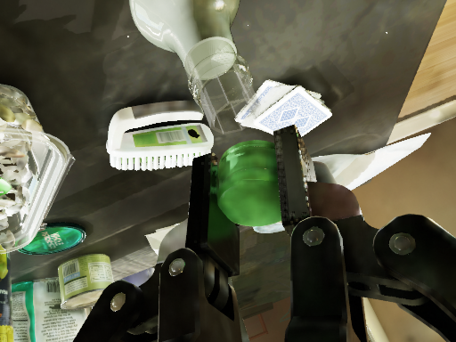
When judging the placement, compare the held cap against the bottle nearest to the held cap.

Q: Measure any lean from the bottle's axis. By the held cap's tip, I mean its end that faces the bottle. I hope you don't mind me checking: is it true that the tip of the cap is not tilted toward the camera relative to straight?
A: Yes

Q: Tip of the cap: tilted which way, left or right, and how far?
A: 15° to the right

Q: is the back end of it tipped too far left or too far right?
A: left

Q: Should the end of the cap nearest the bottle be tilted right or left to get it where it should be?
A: left

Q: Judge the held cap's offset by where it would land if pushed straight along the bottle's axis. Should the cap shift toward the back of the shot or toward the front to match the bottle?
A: Toward the front

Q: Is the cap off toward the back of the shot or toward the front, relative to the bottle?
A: Toward the back
